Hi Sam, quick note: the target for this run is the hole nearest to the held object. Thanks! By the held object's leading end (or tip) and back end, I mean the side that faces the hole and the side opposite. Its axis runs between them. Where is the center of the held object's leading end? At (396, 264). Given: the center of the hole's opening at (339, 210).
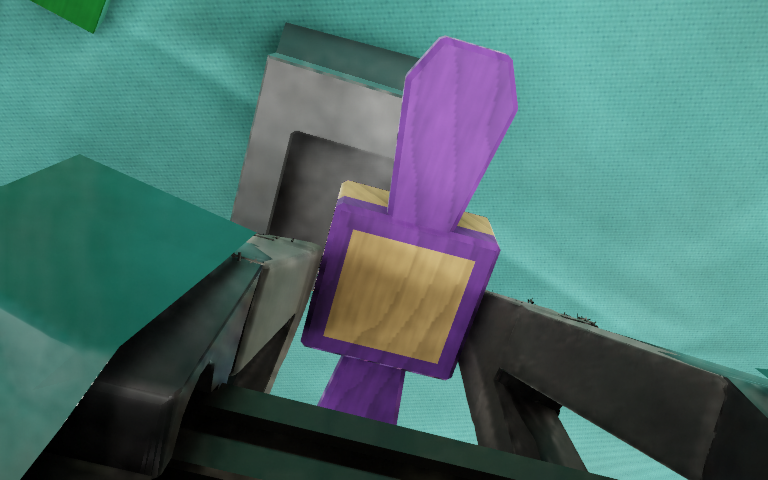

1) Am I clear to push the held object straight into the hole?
No. Tilt the held object's back end 4 degrees nearer to the camera, pivoting on its leading end. Move the held object 14 mm to the left. Then slide it straight in.
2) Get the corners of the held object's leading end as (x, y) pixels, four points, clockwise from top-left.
(343, 177), (491, 216), (444, 342), (308, 308)
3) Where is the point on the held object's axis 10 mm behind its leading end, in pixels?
(397, 285)
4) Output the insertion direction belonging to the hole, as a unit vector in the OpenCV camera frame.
[-0.01, -0.32, 0.95]
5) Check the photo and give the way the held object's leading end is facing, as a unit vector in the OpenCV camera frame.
[0.01, -0.39, 0.92]
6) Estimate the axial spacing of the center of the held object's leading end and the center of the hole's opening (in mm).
37
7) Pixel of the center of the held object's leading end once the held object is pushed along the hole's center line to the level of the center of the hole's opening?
(392, 214)
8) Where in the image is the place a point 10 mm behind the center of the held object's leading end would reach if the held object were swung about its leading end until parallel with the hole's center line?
(398, 282)
